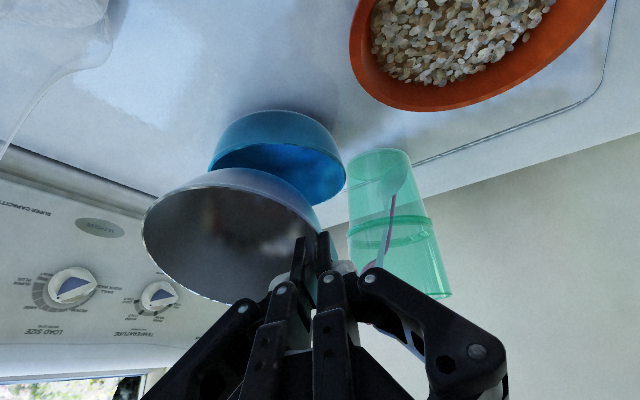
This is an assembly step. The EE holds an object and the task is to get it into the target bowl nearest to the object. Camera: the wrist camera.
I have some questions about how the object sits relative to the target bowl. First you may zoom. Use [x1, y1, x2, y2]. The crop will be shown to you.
[80, 40, 440, 400]
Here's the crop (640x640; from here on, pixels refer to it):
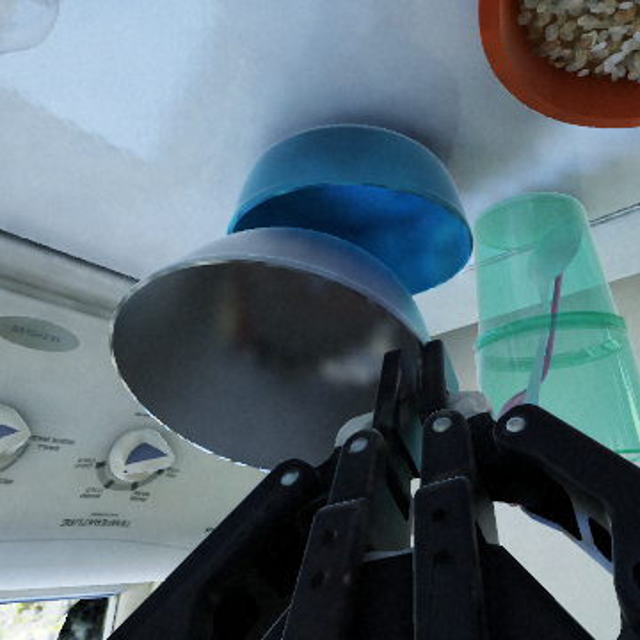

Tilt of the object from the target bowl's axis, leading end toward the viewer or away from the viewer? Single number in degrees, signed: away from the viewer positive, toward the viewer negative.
23

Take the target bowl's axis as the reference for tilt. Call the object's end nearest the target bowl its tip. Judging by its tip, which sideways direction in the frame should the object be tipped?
Left

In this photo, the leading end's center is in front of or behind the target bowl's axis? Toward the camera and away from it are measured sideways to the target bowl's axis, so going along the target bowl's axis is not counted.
In front

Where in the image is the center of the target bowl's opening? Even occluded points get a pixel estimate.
(353, 253)

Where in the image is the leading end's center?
(313, 299)

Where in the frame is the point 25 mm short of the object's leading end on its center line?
(297, 340)

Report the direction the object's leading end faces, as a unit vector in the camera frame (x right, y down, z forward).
[0.09, -0.62, 0.78]

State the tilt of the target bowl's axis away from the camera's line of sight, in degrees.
60

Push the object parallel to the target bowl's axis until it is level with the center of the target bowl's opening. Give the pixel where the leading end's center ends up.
(315, 247)

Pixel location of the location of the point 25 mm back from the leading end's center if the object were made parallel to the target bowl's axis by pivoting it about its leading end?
(310, 354)
